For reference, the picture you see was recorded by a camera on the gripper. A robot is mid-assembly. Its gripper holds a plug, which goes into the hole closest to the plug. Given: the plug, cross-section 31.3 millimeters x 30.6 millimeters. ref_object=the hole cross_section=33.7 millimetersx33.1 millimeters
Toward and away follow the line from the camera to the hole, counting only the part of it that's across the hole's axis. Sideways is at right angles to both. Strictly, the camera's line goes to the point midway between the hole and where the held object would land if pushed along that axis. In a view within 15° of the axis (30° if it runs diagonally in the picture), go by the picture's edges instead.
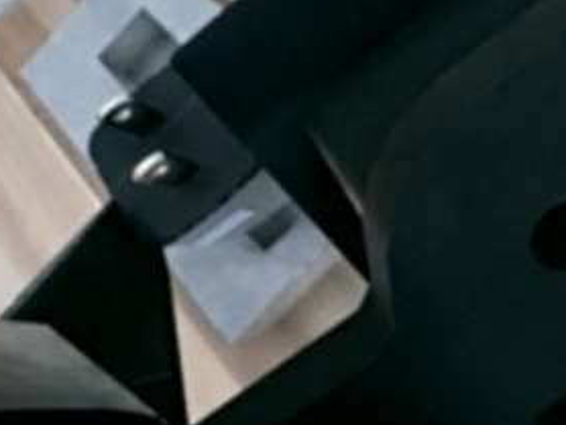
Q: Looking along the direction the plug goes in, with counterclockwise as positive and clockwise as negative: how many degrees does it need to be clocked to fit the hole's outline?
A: 8.1°

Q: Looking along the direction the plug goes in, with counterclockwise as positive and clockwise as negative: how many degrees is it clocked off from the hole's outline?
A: -8.1°

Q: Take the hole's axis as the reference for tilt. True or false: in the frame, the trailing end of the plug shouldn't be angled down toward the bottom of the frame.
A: True

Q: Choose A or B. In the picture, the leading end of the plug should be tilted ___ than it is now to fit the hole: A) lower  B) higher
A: A

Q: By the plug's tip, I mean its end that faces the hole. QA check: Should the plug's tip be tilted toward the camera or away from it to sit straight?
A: The tip should be tilted 2.6° toward the camera.

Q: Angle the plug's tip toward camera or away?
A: toward

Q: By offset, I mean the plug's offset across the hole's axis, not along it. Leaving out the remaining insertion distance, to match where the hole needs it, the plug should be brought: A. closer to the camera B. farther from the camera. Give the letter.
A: A

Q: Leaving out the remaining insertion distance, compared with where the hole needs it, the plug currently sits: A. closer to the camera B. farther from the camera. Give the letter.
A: B
